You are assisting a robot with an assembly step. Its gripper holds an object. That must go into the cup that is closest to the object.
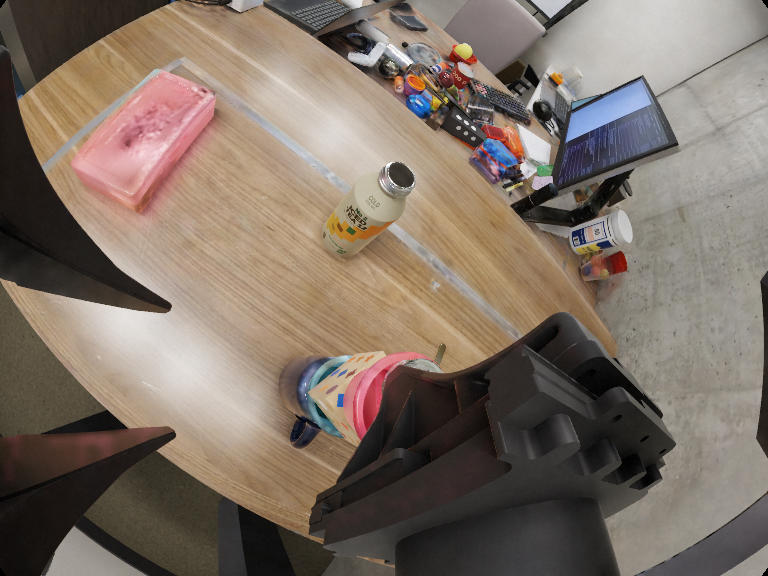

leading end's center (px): [408, 390]
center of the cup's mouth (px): [409, 408]
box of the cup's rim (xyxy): [363, 360, 448, 455]
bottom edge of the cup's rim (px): [400, 456]
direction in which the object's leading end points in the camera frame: [-0.45, 0.22, 0.87]
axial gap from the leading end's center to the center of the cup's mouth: 4.0 mm
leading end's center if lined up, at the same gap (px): [412, 409]
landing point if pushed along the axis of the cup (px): [404, 390]
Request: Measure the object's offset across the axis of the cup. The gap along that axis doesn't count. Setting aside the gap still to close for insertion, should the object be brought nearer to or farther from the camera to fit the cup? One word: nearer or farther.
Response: farther
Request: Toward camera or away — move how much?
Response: 5.0 mm away from the camera.
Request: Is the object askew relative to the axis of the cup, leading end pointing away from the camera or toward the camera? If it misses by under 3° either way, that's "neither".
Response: neither
